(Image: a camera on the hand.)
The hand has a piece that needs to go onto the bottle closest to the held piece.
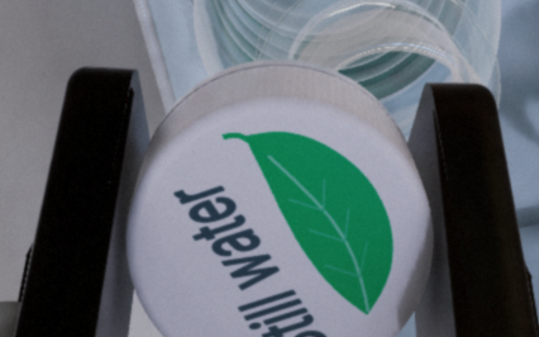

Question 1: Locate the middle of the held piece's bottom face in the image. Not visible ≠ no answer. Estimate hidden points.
(277, 192)
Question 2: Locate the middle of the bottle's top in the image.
(393, 136)
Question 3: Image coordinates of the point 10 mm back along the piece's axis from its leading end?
(278, 227)
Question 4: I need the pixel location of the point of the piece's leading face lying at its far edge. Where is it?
(304, 318)
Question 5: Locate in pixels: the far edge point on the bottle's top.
(409, 229)
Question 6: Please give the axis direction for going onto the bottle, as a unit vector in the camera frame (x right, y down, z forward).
[0.00, -0.24, 0.97]
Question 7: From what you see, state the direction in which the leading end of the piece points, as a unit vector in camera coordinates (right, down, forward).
[0.00, -0.16, 0.99]
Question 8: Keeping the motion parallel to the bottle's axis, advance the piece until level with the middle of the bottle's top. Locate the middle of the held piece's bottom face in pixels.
(277, 176)
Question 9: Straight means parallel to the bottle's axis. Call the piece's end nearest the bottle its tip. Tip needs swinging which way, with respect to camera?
Toward the camera.
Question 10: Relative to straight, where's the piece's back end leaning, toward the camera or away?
It's leaning toward the camera.
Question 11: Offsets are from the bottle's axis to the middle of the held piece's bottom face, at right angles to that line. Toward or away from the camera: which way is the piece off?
Away from the camera
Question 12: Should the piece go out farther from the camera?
No
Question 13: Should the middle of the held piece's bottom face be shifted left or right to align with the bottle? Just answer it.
Right
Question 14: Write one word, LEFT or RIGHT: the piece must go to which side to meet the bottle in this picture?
RIGHT
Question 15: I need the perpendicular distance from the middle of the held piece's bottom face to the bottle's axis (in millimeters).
15
